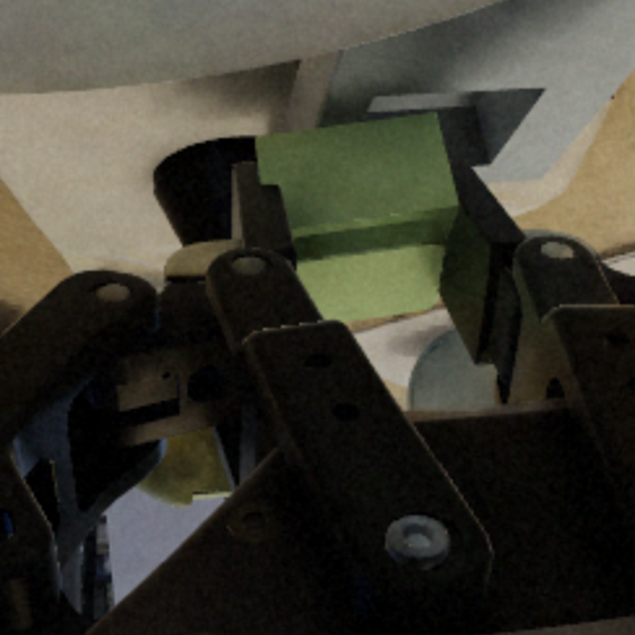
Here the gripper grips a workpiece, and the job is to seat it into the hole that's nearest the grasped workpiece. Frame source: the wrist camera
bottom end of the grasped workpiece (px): [347, 174]
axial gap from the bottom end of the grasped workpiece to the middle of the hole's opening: 6 mm

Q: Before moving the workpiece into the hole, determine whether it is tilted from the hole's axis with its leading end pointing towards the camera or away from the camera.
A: away

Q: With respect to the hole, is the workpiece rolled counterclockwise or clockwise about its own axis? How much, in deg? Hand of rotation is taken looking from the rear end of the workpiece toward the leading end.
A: counterclockwise, 10°

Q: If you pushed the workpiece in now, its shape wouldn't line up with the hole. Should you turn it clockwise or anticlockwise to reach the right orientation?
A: Turn it clockwise.
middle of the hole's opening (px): [438, 134]
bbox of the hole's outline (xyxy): [339, 87, 547, 176]
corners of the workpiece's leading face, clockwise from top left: [254, 136], [436, 111], [426, 206], [270, 228]
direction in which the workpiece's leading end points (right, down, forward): [-0.07, -0.82, 0.57]
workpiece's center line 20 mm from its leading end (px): [364, 268]
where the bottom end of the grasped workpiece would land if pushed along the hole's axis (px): [342, 144]

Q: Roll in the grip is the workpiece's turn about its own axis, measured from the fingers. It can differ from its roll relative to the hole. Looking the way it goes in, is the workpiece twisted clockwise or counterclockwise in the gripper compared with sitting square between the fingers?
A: It's twisted counterclockwise in the gripper.

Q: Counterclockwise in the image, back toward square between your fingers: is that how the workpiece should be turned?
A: No
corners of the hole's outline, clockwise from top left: [374, 96], [547, 87], [490, 165], [339, 176]

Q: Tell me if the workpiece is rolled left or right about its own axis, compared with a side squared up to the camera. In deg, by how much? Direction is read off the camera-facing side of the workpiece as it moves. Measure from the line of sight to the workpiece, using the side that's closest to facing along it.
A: right, 5°
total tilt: 10°
